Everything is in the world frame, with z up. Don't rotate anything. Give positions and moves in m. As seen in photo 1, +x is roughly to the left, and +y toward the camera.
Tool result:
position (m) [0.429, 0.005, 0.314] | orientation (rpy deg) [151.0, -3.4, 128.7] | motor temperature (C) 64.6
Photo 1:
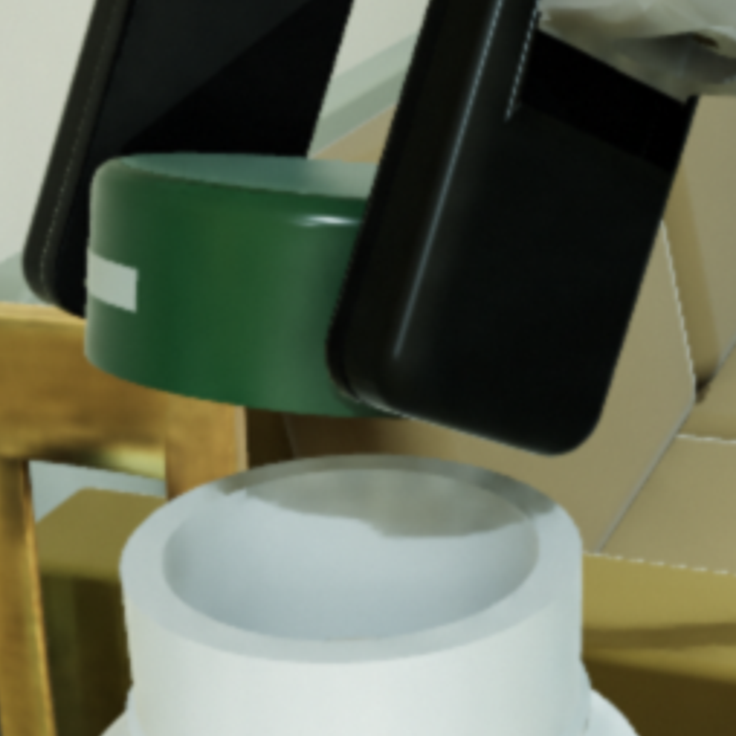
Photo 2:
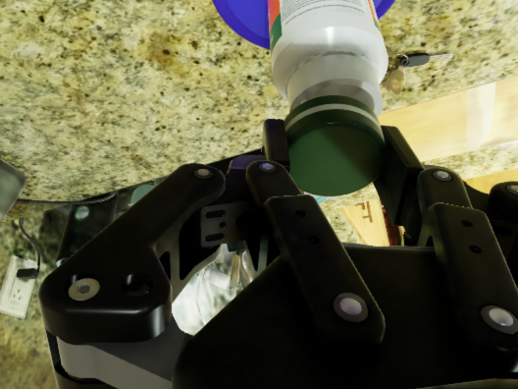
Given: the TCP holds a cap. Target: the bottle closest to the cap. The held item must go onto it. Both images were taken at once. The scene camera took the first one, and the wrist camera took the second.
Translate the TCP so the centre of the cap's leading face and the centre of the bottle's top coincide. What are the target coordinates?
[0.427, 0.010, 0.300]
